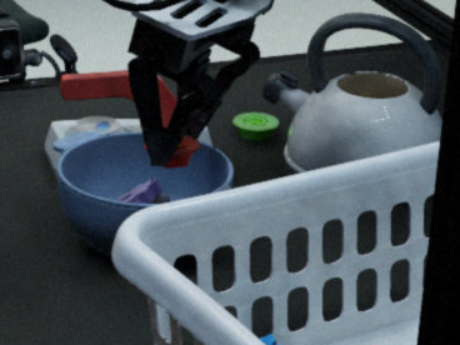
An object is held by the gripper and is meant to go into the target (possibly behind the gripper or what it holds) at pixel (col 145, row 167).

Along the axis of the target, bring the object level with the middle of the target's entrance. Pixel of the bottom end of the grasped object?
(171, 177)
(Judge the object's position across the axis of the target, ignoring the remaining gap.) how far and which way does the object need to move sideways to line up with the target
17.2 mm left
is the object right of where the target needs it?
yes
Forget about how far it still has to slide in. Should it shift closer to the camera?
No
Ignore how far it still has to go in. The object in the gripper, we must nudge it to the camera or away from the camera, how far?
Away from the camera, 15.2 mm.
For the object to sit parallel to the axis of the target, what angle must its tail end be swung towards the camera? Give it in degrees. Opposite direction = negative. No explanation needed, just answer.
+1
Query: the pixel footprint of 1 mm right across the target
1.5
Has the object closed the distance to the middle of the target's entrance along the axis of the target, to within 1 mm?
no
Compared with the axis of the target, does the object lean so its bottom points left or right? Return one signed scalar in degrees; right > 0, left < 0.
+1
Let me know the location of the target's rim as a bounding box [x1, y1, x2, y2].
[61, 134, 229, 203]
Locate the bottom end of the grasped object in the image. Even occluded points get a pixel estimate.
(171, 160)
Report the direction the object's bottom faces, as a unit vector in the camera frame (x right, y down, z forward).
[0.00, 0.89, 0.46]
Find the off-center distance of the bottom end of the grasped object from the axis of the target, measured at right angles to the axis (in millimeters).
23.0 mm
